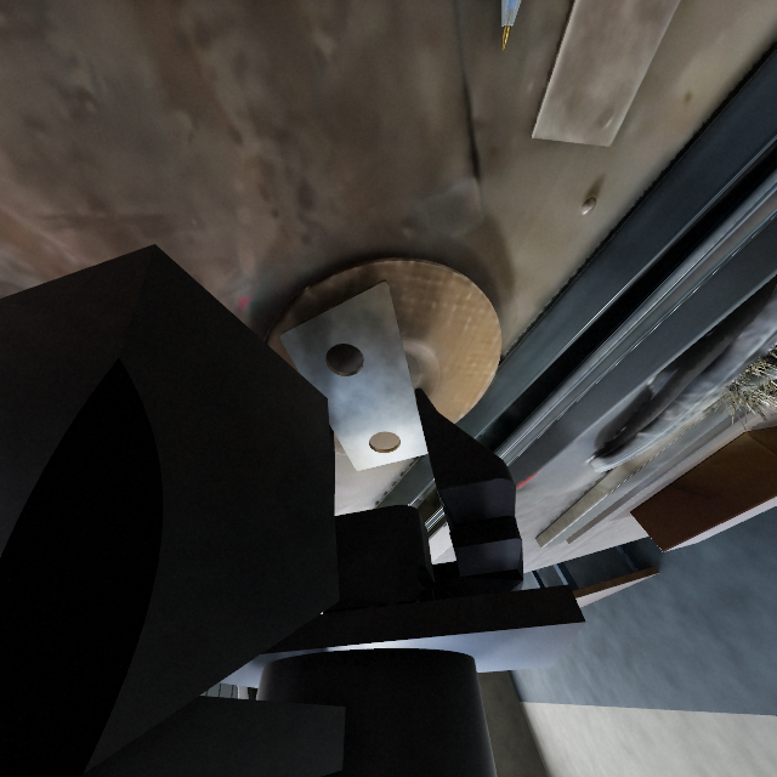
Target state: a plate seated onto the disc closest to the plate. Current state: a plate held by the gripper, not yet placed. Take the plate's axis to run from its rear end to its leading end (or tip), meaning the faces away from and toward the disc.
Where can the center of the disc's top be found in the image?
(388, 385)

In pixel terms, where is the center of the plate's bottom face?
(368, 395)

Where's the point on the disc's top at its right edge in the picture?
(501, 352)

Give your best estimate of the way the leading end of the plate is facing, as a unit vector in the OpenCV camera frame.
[-0.04, -0.61, 0.80]

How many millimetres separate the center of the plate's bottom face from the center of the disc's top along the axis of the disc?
16 mm

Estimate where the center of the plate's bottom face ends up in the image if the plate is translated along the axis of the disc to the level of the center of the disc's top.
(363, 376)

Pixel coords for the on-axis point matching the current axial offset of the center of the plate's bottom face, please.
(394, 403)

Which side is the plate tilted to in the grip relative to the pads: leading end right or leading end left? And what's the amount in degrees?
Hard to tell from this view: somewhere between 40 degrees left and 11 degrees right. I'd look again from closer, or from another side.

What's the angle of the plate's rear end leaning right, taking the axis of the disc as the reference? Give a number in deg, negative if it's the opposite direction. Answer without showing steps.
-9

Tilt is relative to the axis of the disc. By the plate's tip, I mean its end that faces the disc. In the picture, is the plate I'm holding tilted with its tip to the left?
No

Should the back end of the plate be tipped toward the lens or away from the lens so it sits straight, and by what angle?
Away from the lens, 8°

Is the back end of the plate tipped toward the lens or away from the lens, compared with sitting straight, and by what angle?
Toward the lens, 8°

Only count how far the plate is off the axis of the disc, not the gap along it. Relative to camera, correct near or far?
Far

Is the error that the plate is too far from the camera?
No

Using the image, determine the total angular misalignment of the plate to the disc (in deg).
12 degrees
